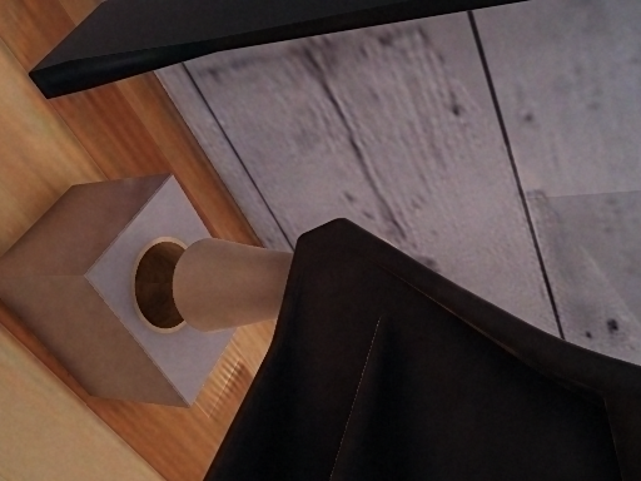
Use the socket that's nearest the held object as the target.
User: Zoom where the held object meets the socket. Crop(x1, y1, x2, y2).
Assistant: crop(10, 141, 350, 481)
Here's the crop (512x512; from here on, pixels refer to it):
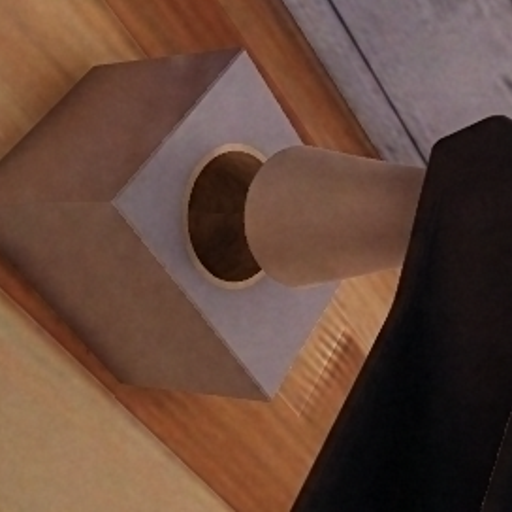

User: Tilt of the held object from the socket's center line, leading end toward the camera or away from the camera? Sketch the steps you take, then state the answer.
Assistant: If it were straight, the held object would be seen about 49° from end-on
It's seen about 39° from end-on
Its rear end leans 49 - 39 = 10° toward the camera, so its leading end points away from the camera
Answer: away

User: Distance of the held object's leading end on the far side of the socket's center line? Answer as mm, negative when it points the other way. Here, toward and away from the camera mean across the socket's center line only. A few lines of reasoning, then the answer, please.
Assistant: Leading end at (301, 216), socket at (237, 216)
Gap along the axis ≈ 23.2 mm
Pushed straight in, it lands at (204, 217)
Its miss has a component of 33.2 px toward the camera
Scale that way ≈ 3.94 px/mm
Offset = 33.2 / 3.94 = 8.4 mm
Answer: -8.4

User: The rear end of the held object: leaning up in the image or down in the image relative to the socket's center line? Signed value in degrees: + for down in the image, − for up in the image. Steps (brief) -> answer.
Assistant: Leading end at (301, 216)
20 mm back along its center line: (382, 215)
If it were straight, that would be at (396, 215)
The difference has a component of 0.1 px up in the image
At about 6.34 px/mm, that's 0.1 / 6.34 = 0.0 mm
Its rear end leans asin(0.0 / 20) = 0° that way
Answer: 0
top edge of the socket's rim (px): (237, 150)
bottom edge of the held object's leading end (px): (300, 288)
